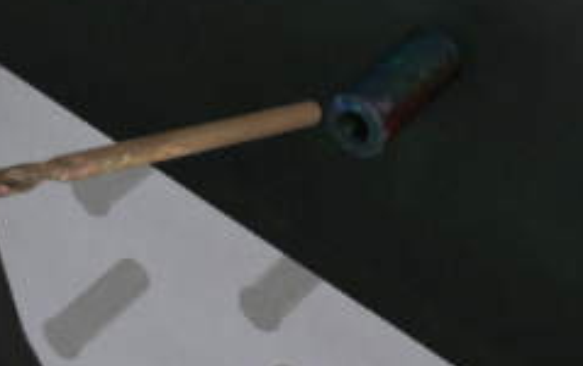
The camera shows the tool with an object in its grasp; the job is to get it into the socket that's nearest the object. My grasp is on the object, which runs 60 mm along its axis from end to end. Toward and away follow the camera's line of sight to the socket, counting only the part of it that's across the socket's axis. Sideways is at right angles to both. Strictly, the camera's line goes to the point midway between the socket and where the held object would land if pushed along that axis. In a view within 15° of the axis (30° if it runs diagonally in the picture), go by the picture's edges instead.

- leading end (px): (313,112)
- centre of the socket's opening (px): (353,127)
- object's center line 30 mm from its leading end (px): (60,170)
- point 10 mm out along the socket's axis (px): (293,180)
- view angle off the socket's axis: 45°
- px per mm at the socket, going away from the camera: 7.6
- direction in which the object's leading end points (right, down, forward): [0.72, -0.04, 0.69]
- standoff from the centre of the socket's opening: 1.8 mm
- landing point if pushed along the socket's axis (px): (324,103)
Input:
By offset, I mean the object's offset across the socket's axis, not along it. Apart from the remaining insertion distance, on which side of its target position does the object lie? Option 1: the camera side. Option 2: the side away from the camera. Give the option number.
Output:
2
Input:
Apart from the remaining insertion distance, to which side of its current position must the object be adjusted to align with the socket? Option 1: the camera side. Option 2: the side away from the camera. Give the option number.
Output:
1
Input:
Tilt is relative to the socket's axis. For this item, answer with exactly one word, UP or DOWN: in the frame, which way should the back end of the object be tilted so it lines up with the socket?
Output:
DOWN
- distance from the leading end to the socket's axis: 3.5 mm
